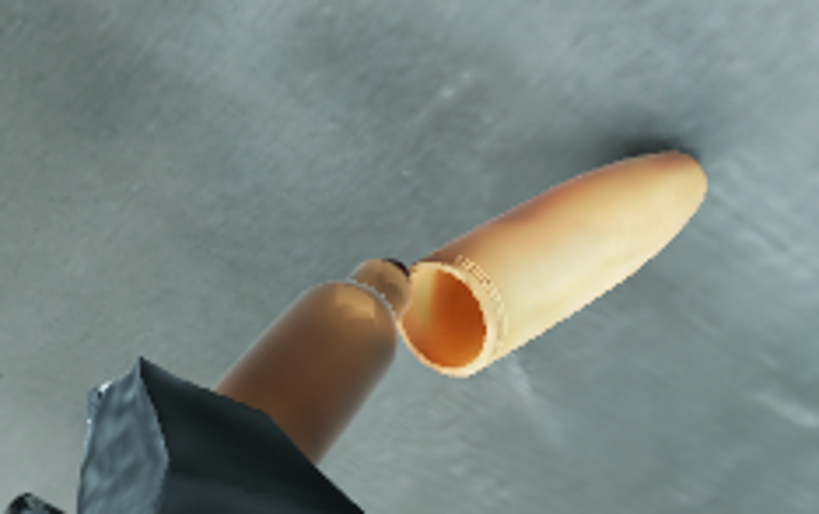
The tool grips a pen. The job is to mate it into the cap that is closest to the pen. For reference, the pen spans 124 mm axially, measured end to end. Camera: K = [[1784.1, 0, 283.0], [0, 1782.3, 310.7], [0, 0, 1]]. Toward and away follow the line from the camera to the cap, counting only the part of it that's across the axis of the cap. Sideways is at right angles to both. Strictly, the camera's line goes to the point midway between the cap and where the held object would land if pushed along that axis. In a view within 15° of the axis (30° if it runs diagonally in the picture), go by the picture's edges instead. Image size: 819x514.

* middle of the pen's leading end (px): (400, 266)
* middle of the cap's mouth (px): (441, 318)
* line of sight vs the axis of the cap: 42°
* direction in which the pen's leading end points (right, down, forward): [0.43, -0.47, 0.77]
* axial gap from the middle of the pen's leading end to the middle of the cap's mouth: 8 mm
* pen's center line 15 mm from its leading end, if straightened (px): (304, 317)
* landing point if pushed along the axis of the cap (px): (446, 241)

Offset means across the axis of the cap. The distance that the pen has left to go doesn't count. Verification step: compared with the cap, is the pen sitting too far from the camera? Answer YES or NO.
NO

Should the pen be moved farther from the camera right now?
Yes

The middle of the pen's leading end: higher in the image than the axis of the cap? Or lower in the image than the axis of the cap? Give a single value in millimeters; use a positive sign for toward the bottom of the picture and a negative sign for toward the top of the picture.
-7

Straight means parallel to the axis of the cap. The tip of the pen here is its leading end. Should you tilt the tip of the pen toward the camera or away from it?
toward

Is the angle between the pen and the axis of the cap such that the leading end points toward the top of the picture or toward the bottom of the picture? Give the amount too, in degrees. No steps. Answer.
13° up

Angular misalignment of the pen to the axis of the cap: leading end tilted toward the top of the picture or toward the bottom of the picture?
up
